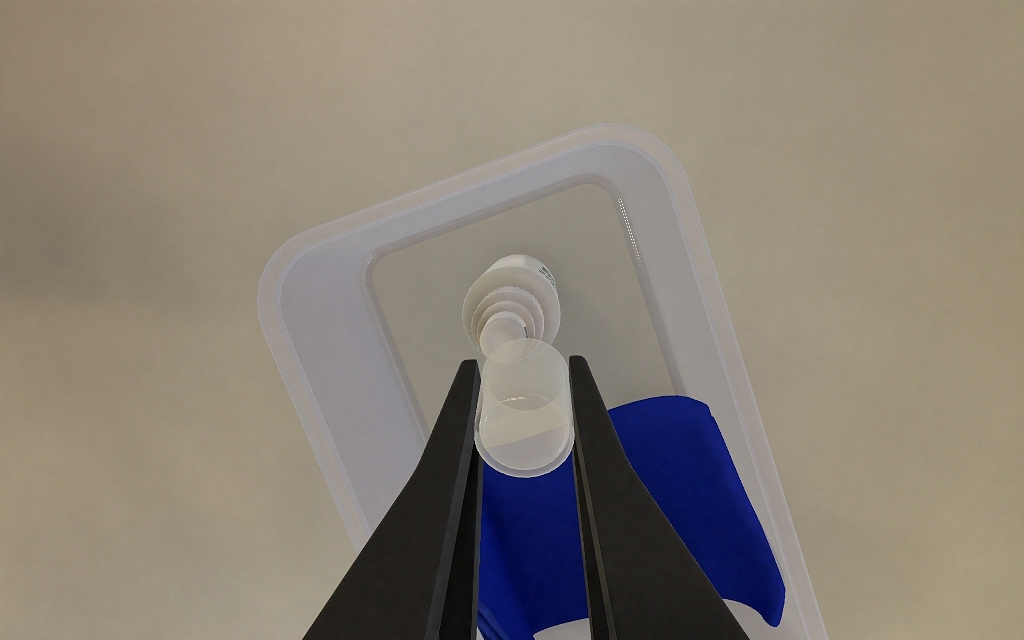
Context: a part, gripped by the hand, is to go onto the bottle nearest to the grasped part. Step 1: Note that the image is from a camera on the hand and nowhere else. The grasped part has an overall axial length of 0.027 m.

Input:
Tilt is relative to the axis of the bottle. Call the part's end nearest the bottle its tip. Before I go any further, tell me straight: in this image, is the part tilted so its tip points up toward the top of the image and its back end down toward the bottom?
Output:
Yes

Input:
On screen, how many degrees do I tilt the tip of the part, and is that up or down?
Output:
13.9°, down

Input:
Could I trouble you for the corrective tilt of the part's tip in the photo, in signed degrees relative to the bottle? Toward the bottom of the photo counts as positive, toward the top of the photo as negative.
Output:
+13.9°

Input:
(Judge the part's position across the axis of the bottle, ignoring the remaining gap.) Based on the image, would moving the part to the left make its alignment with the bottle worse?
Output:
No

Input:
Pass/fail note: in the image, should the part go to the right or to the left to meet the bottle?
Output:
To the left

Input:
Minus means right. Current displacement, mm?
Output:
-7.3 mm

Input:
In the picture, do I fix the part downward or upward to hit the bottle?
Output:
Fix it upward in the picture.
